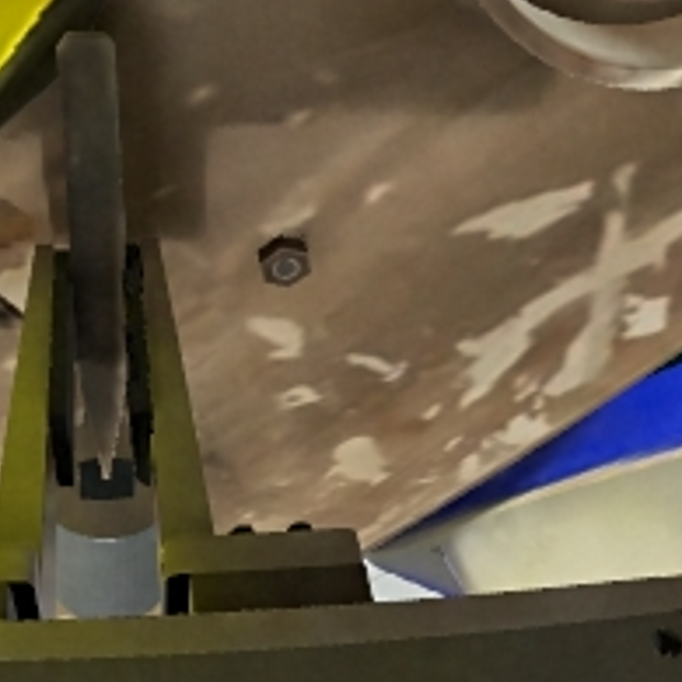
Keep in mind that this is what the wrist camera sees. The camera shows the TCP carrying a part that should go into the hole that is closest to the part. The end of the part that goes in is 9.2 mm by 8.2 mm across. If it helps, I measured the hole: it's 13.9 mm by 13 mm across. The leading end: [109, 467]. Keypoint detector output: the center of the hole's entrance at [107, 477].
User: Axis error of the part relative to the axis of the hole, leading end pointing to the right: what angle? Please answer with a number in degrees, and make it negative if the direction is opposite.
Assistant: 1
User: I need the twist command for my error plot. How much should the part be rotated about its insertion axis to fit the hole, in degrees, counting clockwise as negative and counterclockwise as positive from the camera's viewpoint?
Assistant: 12°
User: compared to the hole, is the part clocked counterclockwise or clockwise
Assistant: clockwise
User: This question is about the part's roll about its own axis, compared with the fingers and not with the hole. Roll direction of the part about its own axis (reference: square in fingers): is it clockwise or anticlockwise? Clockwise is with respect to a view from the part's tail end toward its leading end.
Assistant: clockwise
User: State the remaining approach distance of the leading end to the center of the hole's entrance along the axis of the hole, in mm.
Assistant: 5 mm
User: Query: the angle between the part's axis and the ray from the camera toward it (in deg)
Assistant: 45 deg
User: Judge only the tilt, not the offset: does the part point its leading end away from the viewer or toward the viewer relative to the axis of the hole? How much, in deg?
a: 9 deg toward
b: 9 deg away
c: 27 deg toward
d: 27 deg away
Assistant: a
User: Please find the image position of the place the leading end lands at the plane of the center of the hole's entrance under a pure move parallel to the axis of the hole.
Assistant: [109, 479]
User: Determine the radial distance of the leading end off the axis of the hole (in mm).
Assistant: 1 mm
